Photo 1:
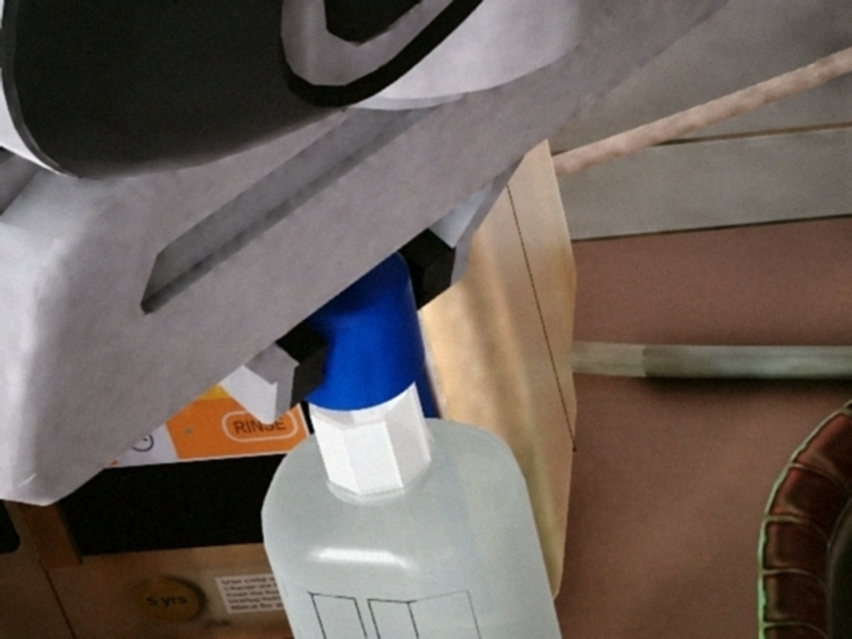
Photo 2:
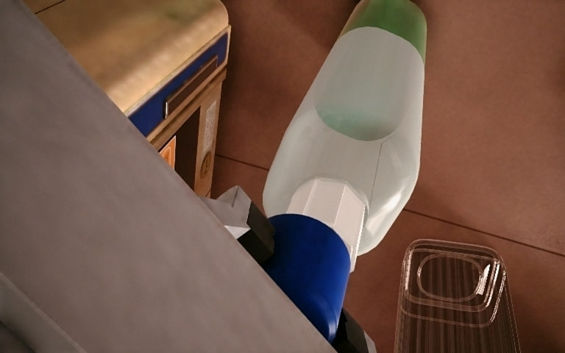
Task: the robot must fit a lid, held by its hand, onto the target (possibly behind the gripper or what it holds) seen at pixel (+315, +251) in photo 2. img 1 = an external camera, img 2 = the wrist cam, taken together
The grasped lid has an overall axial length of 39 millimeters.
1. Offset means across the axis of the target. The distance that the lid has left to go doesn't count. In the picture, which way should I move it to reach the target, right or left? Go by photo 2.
right
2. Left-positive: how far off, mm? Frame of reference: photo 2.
4.0 mm
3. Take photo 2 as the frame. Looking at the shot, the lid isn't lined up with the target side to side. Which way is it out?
Left
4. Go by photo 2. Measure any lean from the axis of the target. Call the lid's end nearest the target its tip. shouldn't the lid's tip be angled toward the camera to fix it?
yes
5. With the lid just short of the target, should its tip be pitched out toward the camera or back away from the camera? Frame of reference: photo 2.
Out toward the camera
